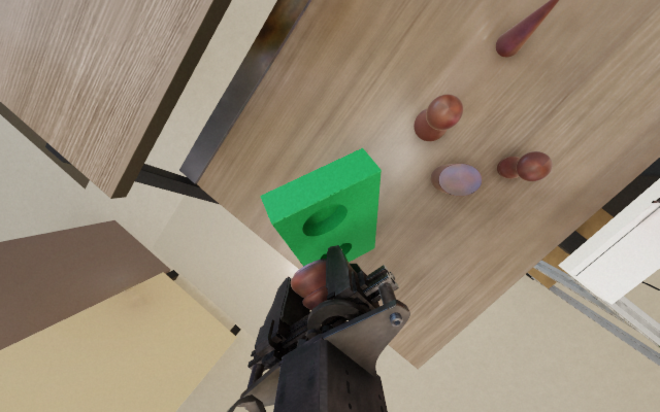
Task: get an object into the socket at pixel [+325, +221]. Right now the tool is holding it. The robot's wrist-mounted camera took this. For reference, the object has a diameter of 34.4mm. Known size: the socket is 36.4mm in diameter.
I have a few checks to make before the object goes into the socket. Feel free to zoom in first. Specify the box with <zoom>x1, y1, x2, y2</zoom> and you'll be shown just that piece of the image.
<zoom>210, 130, 400, 320</zoom>
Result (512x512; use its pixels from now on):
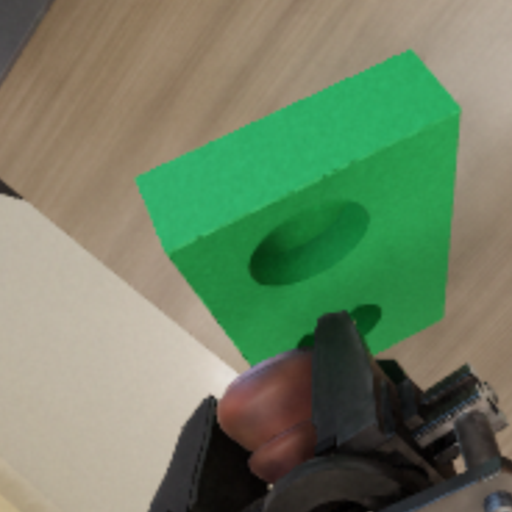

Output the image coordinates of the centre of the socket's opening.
[310, 245]

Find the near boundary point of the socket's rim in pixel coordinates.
[298, 212]

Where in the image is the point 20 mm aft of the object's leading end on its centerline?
[304, 445]

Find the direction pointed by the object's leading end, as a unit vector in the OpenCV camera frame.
[-0.43, -0.78, 0.45]

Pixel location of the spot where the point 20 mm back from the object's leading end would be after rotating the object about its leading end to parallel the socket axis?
[305, 443]

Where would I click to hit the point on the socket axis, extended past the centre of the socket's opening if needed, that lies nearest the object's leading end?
[351, 317]

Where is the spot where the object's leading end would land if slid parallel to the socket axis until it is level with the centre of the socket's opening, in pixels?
[238, 299]

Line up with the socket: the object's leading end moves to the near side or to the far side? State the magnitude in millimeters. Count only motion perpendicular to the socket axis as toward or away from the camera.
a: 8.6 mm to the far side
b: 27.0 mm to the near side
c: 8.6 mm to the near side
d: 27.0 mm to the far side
c

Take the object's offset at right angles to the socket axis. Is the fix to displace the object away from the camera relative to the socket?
No

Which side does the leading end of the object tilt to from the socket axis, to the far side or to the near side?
Near side

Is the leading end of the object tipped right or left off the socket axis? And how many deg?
Right, 1 degree

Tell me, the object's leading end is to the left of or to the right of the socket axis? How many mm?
Left, 24.5 mm

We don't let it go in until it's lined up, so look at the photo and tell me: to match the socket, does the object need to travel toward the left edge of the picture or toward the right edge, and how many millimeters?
Toward the right edge, 24.5 mm
